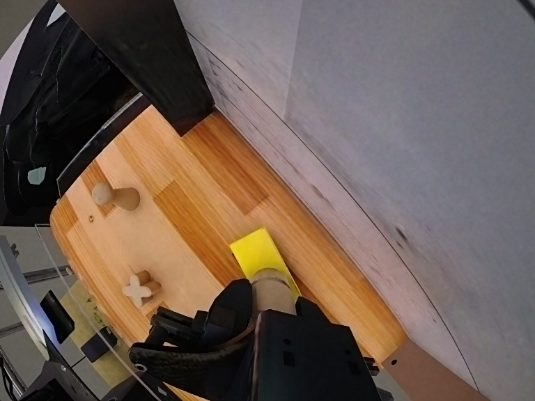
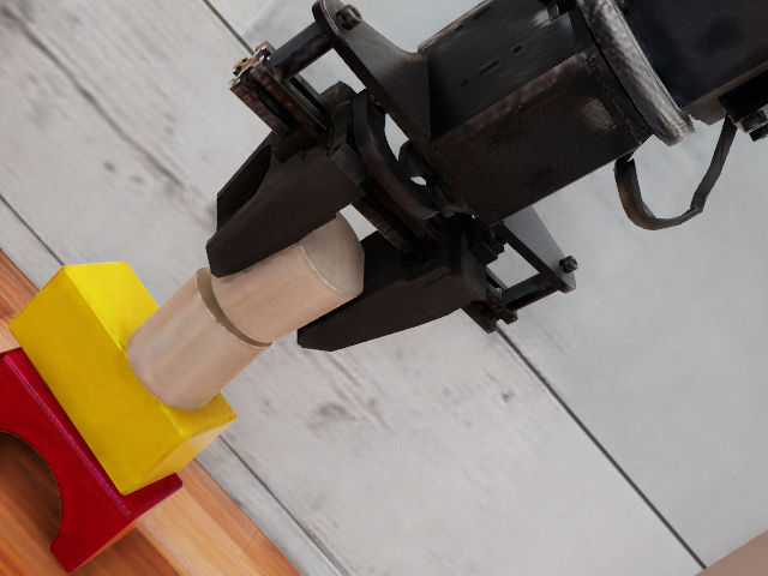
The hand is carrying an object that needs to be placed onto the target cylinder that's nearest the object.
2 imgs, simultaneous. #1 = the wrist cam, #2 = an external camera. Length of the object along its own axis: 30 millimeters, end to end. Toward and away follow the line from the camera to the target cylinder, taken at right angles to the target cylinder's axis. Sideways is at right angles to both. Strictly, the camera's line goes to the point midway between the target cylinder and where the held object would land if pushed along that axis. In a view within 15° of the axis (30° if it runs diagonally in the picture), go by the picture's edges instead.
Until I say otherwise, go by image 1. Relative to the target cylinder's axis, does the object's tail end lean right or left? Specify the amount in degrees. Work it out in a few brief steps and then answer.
Leading end at [269, 301]
10 mm back along its center line: [268, 310]
If it were straight, that would be at [269, 306]
The difference has a component of 0.4 px left
At about 1.85 px/mm, that's 0.4 / 1.85 = 0.2 mm
Its tail end leans asin(0.2 / 10) = 1° that way, so its leading end points right
Answer: left, 1 degree
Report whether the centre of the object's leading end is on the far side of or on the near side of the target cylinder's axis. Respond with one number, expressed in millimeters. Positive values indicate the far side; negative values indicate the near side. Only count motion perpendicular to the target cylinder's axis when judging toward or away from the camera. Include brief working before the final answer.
Image 1: leading end at [269, 301], target cylinder at [269, 298]
Image 2: leading end at [249, 294], target cylinder at [236, 306]
Let g be the gap along the axis, d the offset away from image 1's camera, and s the offset to the right in image 1
s ≈ -0.2 mm
In image 1 it looks 1.6 mm out along the axis: 0.29 g + 0.96 d = 1.6
In image 2 it looks 4.6 mm out along the axis: 0.9 g - 0.29 d + 0.33 s = 4.6
Solving: g = 5.2 mm, d = 0.1 mm
Answer: 0.1
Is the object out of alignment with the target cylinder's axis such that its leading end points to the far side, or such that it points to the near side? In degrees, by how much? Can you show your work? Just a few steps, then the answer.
If it were straight, the object would be seen about 18° from end-on
It's seen about 32° from end-on
Its tail end leans 32 - 18 = 14° to the far side, so its leading end points to the near side
Answer: near side, 14 degrees
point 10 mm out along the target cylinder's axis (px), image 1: [269, 303]
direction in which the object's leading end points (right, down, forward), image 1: [0.01, -0.16, 0.99]
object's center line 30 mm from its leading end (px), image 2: [333, 244]
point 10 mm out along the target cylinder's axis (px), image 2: [261, 283]
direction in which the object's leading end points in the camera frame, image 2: [-0.78, 0.43, 0.46]
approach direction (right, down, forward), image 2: [-0.72, 0.62, 0.31]
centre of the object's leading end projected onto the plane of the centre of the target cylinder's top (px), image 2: [236, 306]
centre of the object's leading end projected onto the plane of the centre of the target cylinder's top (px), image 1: [268, 298]
